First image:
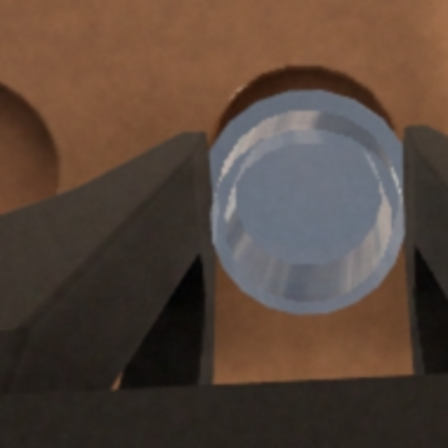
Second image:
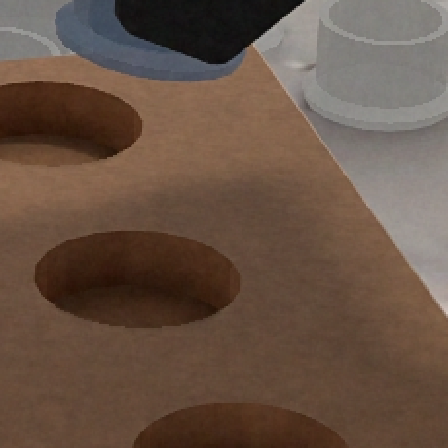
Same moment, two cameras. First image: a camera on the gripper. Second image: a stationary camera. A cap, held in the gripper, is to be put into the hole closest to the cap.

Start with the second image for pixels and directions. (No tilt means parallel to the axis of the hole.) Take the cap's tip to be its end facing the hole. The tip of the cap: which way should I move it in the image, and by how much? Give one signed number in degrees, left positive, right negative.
-7°

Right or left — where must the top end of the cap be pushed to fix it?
It must be pushed to the left.

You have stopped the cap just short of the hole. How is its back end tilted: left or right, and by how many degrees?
Right, 7°

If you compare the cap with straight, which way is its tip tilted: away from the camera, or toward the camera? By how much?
Toward the camera, 4 degrees

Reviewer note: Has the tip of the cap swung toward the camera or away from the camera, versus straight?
The tip has swung 4° toward the camera.

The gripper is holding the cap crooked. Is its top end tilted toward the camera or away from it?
away

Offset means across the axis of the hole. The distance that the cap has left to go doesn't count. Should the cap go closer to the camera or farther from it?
Closer
